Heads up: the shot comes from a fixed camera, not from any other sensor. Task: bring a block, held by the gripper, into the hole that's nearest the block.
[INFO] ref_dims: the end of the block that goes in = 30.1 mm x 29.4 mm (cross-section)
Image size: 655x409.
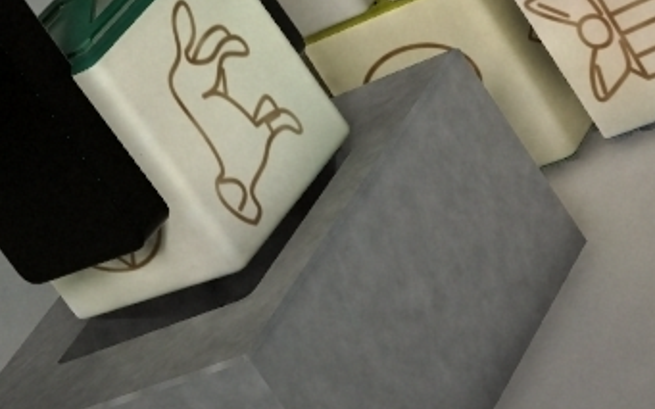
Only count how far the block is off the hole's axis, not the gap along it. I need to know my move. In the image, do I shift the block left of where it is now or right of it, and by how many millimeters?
Left of it, 3 mm

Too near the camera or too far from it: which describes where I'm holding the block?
Too far from it.

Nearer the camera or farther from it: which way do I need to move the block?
Nearer the camera.

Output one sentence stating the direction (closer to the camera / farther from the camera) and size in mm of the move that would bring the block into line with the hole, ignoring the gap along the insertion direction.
Move it 6 mm closer to the camera.
